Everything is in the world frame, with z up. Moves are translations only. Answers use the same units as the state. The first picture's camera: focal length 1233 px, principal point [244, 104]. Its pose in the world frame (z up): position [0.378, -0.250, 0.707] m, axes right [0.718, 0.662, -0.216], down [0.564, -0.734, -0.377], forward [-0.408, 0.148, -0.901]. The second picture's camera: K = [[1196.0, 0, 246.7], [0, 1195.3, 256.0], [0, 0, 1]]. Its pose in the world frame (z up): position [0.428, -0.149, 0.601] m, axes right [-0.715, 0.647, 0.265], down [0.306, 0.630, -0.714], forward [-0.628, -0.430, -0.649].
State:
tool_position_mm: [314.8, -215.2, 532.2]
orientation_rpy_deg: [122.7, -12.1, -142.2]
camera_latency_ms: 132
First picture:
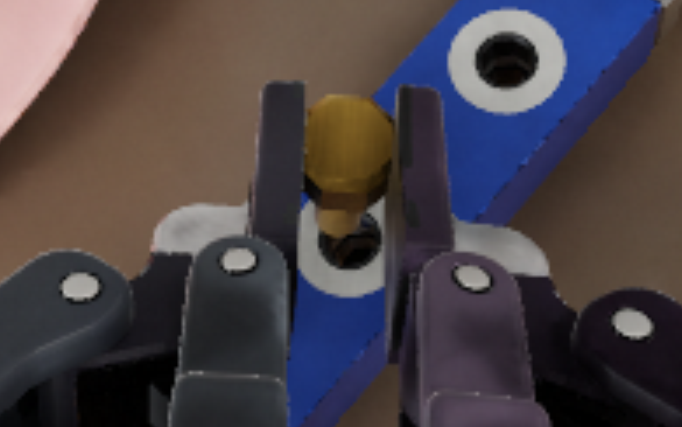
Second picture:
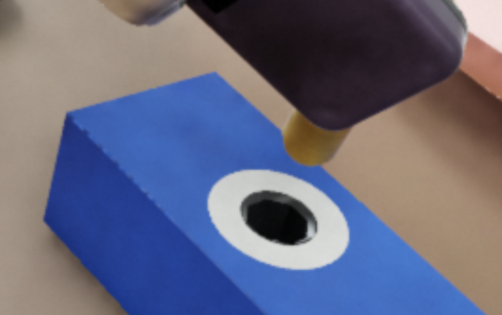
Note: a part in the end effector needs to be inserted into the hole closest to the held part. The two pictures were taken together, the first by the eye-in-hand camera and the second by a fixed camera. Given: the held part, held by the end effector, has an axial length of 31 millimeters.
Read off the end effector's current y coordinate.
-215.2
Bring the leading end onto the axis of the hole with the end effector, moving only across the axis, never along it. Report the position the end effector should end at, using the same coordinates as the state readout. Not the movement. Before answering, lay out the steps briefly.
Now at [314.8, -215.2, 532.2]
Move by [0.2, 0.3, 0.0]
x: 314.8 + 0.2 = 315.0
y: -215.2 + 0.3 = -214.9
z: 532.2 + 0.0 = 532.2
=> [315.0, -214.9, 532.2]
